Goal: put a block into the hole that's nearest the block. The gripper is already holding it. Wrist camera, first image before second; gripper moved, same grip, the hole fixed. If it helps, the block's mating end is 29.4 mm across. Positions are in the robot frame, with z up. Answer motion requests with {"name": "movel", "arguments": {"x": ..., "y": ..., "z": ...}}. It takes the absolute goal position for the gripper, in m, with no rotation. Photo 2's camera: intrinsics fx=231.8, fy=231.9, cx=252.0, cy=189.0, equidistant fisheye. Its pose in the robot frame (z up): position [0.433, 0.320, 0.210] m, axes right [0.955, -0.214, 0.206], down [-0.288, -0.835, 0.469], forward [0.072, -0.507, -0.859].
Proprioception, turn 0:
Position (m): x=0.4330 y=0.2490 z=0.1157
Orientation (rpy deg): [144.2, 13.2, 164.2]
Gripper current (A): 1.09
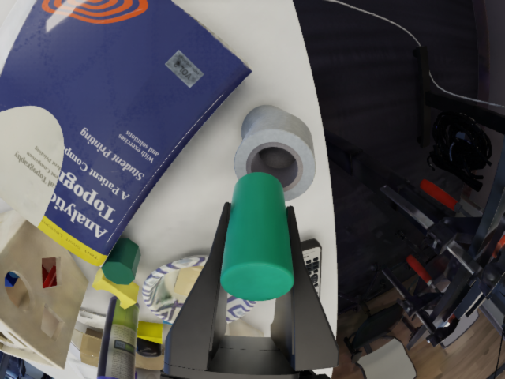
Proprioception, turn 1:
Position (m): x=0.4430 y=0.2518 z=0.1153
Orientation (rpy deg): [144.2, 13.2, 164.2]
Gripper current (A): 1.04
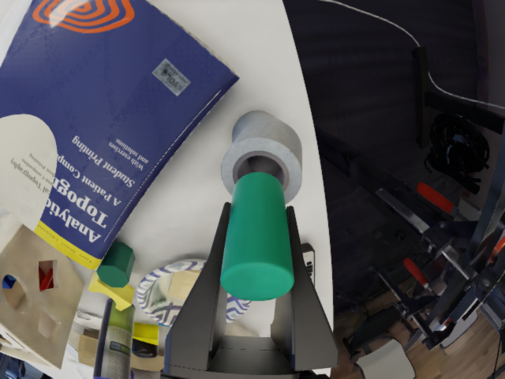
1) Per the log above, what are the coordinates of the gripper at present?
x=0.4430 y=0.2518 z=0.1153
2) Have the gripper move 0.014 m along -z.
{"name": "movel", "arguments": {"x": 0.4430, "y": 0.2518, "z": 0.1013}}
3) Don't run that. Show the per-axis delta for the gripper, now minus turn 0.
x=0.0100 y=0.0028 z=-0.0004
